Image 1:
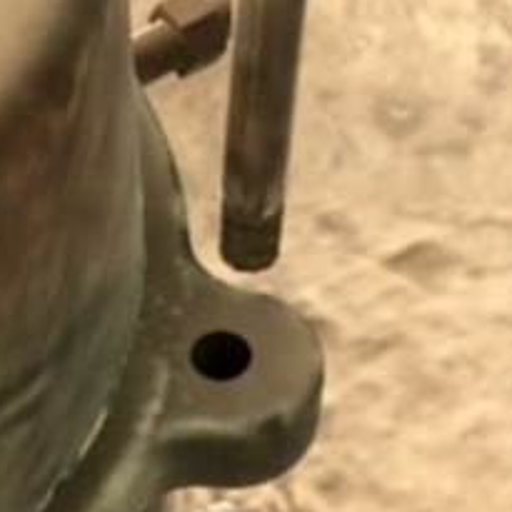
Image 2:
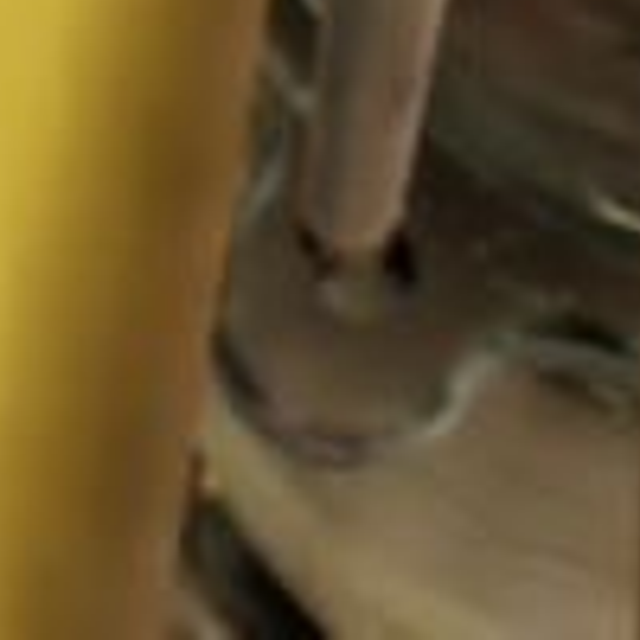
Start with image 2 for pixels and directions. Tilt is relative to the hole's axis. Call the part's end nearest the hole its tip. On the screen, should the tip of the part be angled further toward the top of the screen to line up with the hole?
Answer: No
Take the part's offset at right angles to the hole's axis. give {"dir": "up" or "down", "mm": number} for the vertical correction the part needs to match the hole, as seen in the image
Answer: {"dir": "up", "mm": 2}
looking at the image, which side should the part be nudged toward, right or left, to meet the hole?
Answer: right
